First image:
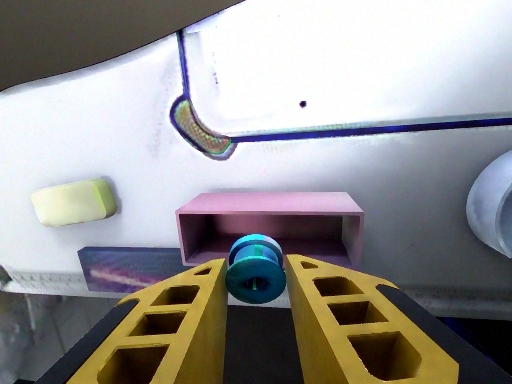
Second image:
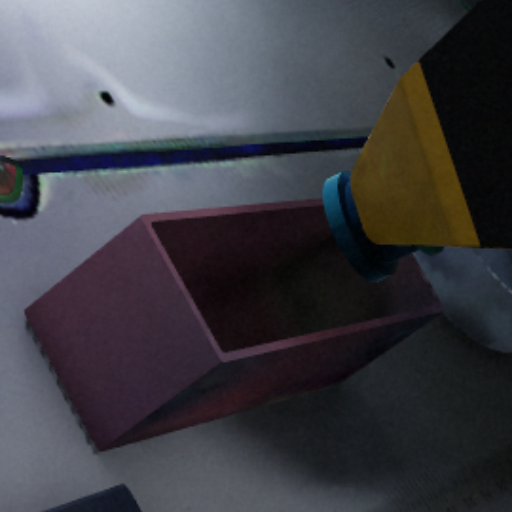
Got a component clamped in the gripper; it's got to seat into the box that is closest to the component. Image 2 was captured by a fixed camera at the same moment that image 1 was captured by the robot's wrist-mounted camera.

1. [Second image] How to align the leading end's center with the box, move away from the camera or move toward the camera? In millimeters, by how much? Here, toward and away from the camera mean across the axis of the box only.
Away, 1.9 mm
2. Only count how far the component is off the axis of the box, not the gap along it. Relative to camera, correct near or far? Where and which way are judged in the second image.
Far
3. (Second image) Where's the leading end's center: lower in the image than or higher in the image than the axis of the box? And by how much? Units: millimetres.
Higher, 0.7 mm
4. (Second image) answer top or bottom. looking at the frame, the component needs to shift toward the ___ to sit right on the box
bottom
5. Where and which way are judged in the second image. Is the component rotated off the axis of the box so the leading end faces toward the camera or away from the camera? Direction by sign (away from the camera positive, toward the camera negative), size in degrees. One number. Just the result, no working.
-5
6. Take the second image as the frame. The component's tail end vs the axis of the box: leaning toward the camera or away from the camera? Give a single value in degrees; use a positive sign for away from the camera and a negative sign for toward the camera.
+5
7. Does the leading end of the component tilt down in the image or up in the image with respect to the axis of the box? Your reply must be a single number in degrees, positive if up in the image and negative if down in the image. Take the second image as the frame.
+11
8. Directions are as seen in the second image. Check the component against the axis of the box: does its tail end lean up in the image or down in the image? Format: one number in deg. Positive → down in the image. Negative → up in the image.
+11
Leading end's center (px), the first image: [256, 256]
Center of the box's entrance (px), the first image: [264, 241]
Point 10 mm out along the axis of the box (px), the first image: [262, 251]
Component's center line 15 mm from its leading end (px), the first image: [255, 282]
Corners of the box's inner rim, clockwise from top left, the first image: [178, 213], [360, 215], [356, 271], [185, 263]
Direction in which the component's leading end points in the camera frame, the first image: [0.01, -0.40, 0.91]
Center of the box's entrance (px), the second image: [308, 267]
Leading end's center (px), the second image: [353, 229]
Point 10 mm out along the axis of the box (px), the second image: [342, 242]
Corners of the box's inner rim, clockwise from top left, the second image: [148, 221], [376, 199], [439, 305], [222, 354]
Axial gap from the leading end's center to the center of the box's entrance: 14.9 mm
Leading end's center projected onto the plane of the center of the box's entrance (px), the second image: [303, 267]
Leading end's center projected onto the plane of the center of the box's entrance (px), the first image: [260, 240]
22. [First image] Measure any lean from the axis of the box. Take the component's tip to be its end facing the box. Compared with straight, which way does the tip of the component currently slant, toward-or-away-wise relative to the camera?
Toward the camera
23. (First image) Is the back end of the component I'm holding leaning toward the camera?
No.
